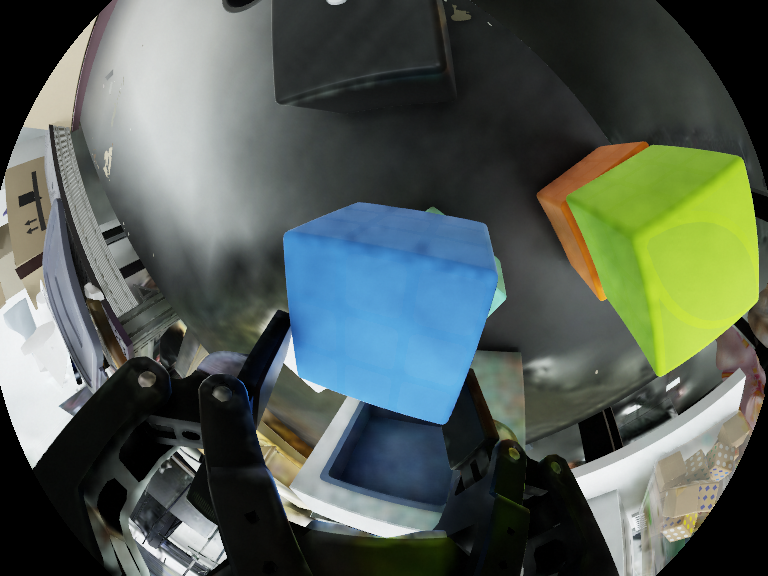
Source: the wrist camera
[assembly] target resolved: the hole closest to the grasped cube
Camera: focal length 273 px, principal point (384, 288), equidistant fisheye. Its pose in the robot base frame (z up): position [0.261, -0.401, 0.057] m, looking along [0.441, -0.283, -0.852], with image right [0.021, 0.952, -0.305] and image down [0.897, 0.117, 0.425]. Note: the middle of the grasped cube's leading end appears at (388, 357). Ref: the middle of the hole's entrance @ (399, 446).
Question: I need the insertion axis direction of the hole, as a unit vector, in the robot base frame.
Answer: [0.99, 0.11, 0.00]
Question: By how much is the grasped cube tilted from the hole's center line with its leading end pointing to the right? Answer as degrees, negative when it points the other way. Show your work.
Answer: Leading end at (388, 357)
50 mm back along its center line: (401, 244)
If it were straight, that would be at (370, 243)
The difference has a component of 29.2 px to the right
At about 2.92 px/mm, that's 29.2 / 2.92 = 10.0 mm
Its tail end leans asin(10.0 / 50) = 12° that way, so its leading end points to the left
=> -12
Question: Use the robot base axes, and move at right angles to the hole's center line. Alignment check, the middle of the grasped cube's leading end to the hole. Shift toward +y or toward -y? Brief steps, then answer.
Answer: Move to the right ≈ -1.9 mm, along [-0.11, 0.91, -0.40]
Move away from the viewer ≈ -7.2 mm, along [0.05, -0.39, -0.92]
y: -1.9 × 0.91 + -7.2 × -0.39 = 1.1 mm
=> +y
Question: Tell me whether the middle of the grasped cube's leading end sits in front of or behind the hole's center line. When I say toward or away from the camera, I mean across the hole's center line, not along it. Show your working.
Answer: Leading end at (388, 357), hole at (399, 446)
Gap along the axis ≈ 59.6 mm
Pushed straight in, it lands at (400, 436)
Its miss has a component of 10.2 px away from the viewer
Scale that way ≈ 1.42 px/mm
Offset = 10.2 / 1.42 = 7.2 mm
=> behind
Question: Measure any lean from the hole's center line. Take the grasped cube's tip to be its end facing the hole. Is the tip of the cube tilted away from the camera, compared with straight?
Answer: Yes
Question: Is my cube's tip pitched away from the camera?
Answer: Yes.
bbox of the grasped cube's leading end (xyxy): [293, 309, 462, 427]
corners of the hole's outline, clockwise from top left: (367, 399), (465, 414), (444, 506), (324, 474)
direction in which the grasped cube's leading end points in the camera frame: [-0.08, 0.88, 0.47]
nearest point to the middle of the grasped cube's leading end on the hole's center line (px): (385, 368)
